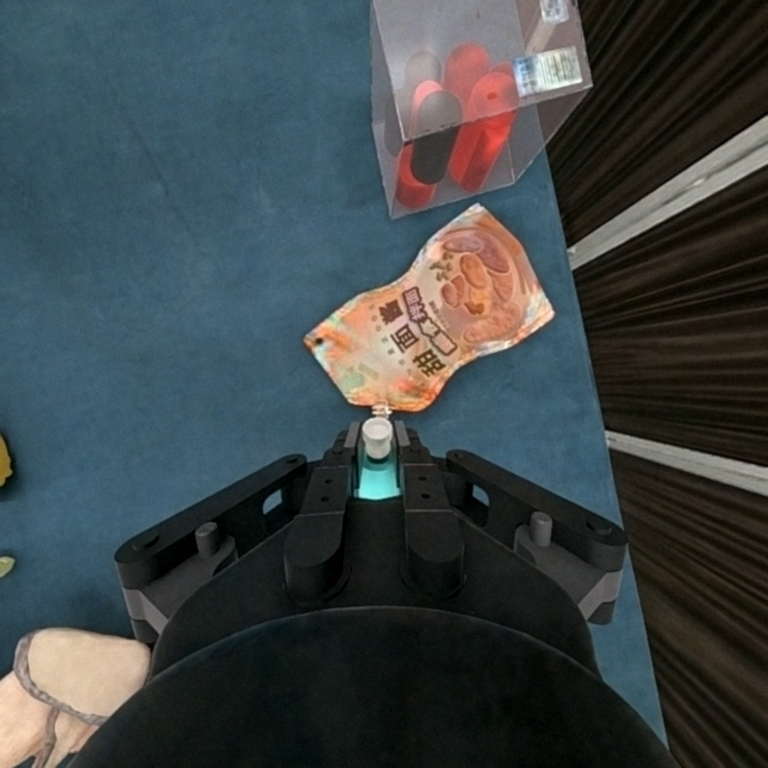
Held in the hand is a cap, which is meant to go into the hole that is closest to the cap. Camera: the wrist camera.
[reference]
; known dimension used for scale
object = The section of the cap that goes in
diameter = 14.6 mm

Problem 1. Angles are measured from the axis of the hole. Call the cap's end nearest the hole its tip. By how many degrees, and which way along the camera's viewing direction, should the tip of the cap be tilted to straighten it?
13° toward the camera

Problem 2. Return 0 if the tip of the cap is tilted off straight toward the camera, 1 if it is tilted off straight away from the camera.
1

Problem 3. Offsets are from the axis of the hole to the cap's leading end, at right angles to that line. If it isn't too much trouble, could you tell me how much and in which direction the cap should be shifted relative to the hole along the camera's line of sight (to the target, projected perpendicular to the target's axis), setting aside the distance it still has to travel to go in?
3.1 mm away from the camera

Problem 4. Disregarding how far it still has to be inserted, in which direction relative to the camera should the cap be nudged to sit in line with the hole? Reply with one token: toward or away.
away

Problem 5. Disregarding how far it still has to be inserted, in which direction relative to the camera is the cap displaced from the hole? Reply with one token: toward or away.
toward
